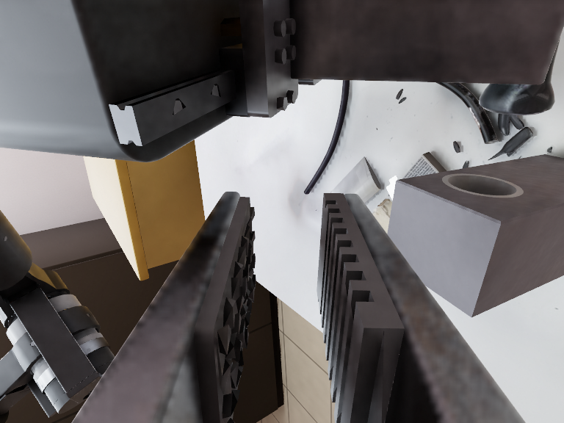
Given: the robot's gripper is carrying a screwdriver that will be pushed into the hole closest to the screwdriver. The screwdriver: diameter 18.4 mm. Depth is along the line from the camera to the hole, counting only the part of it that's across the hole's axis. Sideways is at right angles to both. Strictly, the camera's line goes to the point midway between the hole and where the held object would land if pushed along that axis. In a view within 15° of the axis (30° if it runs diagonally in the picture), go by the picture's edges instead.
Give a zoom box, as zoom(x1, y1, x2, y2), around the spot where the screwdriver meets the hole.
zoom(384, 60, 564, 240)
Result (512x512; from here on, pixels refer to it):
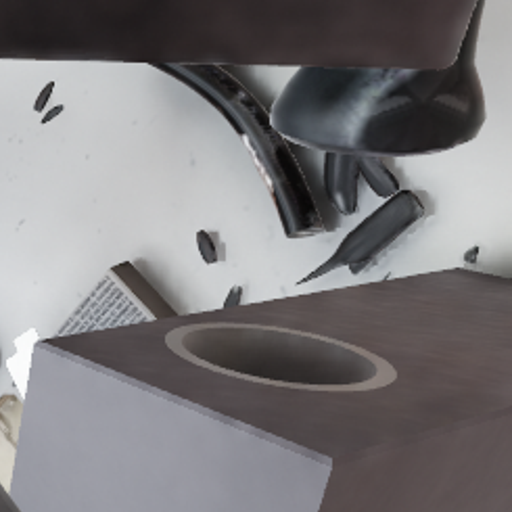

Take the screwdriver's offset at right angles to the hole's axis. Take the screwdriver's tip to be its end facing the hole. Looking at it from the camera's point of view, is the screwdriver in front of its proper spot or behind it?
behind

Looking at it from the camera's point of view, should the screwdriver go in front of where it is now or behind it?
front

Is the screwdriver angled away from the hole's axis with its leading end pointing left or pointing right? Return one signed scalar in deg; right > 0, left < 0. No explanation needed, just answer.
+1

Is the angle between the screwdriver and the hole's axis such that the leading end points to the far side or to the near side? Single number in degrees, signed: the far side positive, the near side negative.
+8

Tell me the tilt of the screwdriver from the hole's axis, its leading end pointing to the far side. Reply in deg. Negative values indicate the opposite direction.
+8
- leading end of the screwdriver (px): (366, 139)
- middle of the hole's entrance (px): (275, 353)
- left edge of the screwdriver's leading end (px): (267, 134)
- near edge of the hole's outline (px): (267, 378)
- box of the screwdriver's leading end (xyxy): [267, 119, 474, 163]
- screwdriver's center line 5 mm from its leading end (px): (379, 89)
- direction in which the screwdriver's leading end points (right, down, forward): [0.08, 0.86, 0.50]
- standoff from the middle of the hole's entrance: 23.0 mm
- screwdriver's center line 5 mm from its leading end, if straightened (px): (381, 88)
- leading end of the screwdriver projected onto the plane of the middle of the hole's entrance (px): (306, 351)
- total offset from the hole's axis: 4.2 mm
